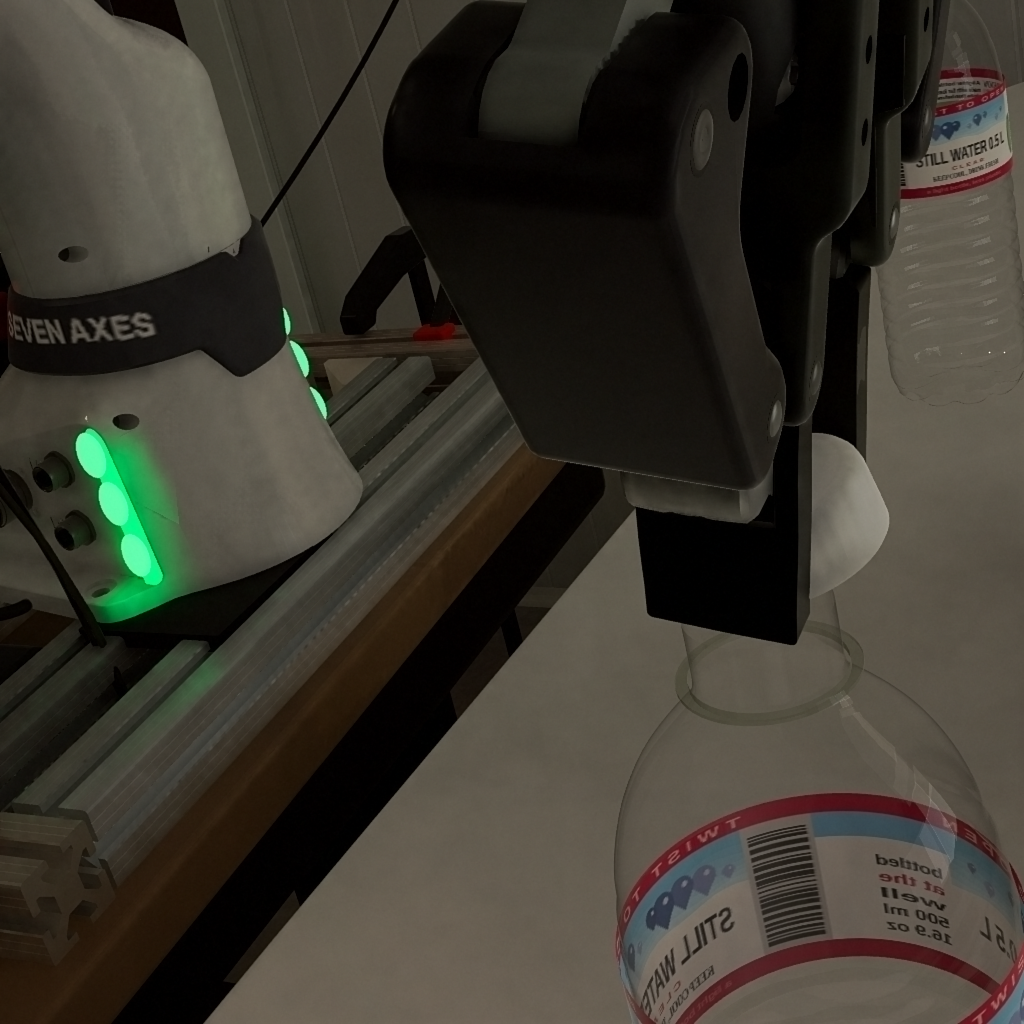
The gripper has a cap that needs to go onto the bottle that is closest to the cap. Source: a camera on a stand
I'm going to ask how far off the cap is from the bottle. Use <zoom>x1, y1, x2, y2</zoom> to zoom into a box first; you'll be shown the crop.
<zoom>590, 390, 1020, 820</zoom>
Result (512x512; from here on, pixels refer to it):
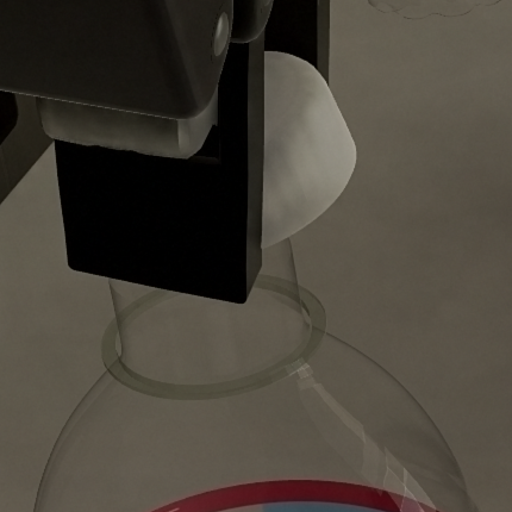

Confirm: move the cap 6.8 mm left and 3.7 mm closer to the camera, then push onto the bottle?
Not yet. Swing the cap's rear end 13° right and 3° farther from the camera, pivoting on its bottom. Then make that move, and guide it straight on.
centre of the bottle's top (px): [198, 258]
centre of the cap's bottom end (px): [244, 191]
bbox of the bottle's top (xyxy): [106, 212, 291, 308]
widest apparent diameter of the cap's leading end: 237 px
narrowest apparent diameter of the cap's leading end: 118 px
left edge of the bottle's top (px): [106, 274]
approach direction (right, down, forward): [0.22, 0.88, 0.42]
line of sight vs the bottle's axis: 61°
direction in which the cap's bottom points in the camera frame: [0.43, 0.80, 0.42]
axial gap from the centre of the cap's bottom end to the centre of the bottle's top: 6.0 mm
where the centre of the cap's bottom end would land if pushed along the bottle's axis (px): [251, 234]
